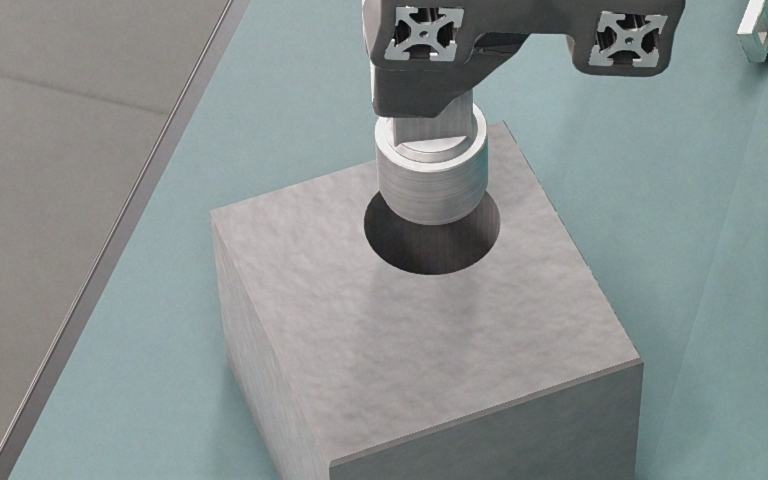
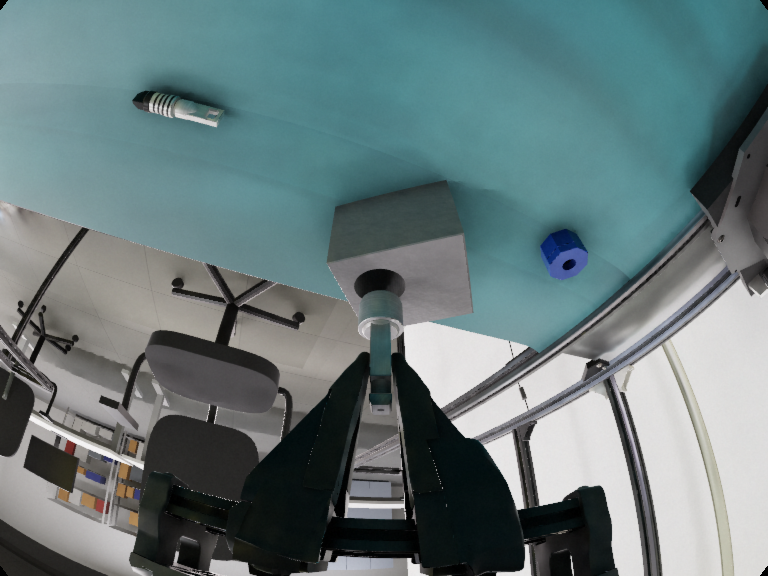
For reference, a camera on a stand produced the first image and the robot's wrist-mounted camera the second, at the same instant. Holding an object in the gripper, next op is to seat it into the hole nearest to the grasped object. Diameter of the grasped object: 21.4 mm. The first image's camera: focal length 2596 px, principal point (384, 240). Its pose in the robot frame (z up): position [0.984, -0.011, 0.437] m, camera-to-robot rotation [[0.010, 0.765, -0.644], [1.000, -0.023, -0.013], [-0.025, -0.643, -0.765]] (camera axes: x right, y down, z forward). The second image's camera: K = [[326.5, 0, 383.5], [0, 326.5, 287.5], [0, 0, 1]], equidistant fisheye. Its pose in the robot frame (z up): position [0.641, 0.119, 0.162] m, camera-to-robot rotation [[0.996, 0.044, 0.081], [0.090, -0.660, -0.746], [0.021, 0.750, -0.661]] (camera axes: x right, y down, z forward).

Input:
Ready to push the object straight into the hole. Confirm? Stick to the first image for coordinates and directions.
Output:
Yes. It's lined up and straight, so guide it straight in.
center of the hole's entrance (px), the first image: (432, 222)
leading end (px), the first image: (433, 187)
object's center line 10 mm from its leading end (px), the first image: (432, 152)
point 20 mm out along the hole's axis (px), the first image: (430, 154)
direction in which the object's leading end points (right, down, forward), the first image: [0.04, 0.65, 0.76]
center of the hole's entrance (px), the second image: (379, 287)
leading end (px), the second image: (380, 302)
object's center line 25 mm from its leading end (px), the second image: (380, 345)
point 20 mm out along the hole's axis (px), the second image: (380, 318)
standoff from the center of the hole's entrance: 10.5 mm
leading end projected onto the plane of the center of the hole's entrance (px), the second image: (380, 286)
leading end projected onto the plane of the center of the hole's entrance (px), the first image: (433, 223)
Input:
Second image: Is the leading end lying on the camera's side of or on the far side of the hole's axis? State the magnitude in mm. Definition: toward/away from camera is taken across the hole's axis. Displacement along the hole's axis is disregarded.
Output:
0.3 mm to the camera's side
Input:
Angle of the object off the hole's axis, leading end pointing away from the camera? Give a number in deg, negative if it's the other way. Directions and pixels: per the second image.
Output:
-1
